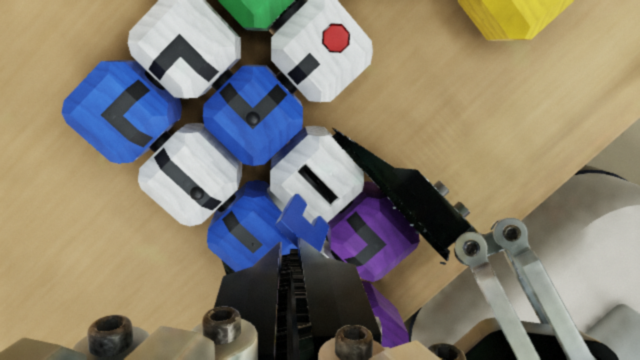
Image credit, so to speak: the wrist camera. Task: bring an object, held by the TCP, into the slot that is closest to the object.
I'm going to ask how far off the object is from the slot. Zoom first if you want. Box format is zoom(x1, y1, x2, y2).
zoom(260, 160, 370, 270)
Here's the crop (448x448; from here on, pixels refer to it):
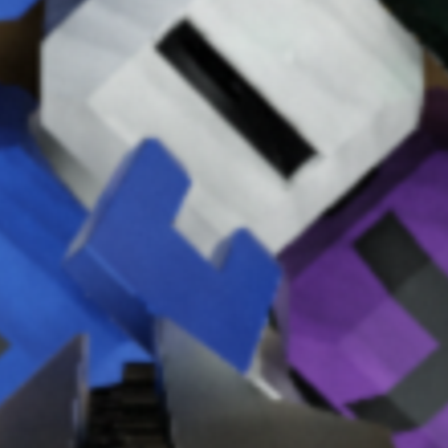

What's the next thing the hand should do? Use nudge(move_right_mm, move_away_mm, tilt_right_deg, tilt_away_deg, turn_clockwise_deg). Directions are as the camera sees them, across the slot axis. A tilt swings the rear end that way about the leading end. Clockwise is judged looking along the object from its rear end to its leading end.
nudge(4.0, -5.2, 16, -3, 1)
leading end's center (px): (210, 199)
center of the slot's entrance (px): (237, 102)
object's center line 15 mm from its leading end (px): (171, 285)
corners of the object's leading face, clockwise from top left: (137, 142), (155, 127), (282, 255), (265, 269)
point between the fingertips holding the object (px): (129, 326)
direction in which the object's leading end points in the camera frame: [0.18, -0.37, 0.91]
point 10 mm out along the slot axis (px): (246, 137)
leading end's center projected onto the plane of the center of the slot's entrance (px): (204, 168)
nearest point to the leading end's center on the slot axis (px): (244, 130)
